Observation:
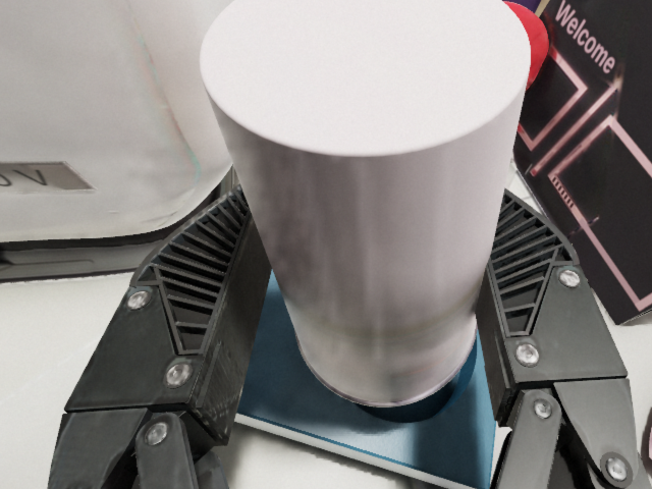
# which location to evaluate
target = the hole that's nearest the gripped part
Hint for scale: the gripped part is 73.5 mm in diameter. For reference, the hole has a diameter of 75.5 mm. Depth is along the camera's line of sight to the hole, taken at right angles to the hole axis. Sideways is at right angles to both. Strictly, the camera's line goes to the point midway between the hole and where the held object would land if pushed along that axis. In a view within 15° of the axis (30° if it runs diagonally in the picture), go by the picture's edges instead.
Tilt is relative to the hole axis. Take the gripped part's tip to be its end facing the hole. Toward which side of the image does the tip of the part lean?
Right
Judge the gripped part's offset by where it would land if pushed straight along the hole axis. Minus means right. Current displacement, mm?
12 mm
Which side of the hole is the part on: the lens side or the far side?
the lens side
